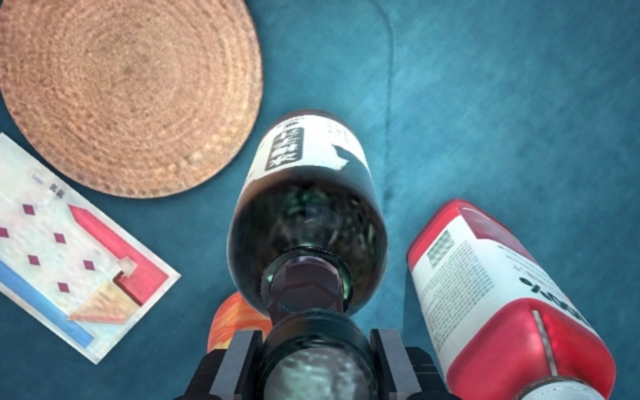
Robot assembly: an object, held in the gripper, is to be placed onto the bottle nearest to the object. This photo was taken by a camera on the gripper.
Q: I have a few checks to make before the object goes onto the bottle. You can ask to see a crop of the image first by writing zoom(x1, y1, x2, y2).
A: zoom(180, 150, 420, 390)
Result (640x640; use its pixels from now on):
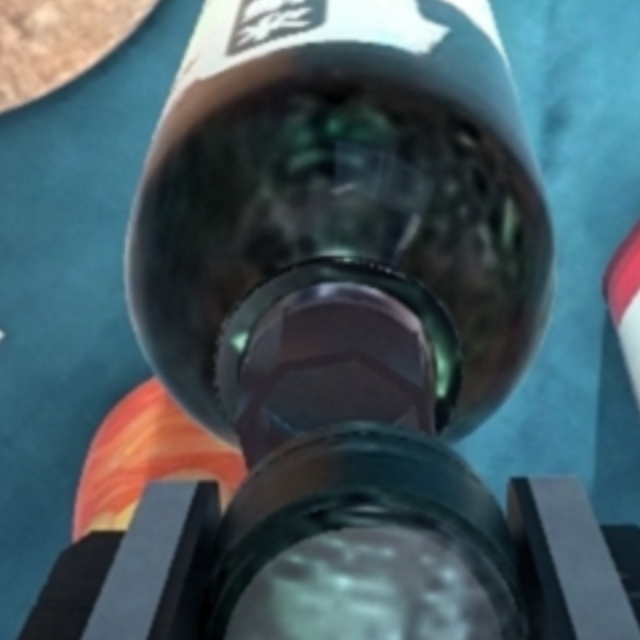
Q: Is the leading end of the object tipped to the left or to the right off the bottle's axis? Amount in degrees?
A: 0°
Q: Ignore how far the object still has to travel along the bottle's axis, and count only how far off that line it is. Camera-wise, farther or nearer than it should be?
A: Nearer
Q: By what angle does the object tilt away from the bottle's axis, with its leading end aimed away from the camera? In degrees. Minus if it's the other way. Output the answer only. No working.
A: 9
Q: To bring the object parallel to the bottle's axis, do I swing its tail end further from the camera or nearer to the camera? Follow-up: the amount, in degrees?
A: further, 9°
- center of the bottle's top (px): (337, 440)
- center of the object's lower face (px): (363, 563)
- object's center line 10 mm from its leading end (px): (364, 612)
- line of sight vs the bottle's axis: 30°
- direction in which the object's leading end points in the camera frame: [-0.01, -0.16, 0.99]
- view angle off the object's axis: 25°
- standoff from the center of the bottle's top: 31.2 mm
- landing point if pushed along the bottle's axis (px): (362, 407)
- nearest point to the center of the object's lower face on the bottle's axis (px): (332, 602)
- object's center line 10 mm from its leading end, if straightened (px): (363, 627)
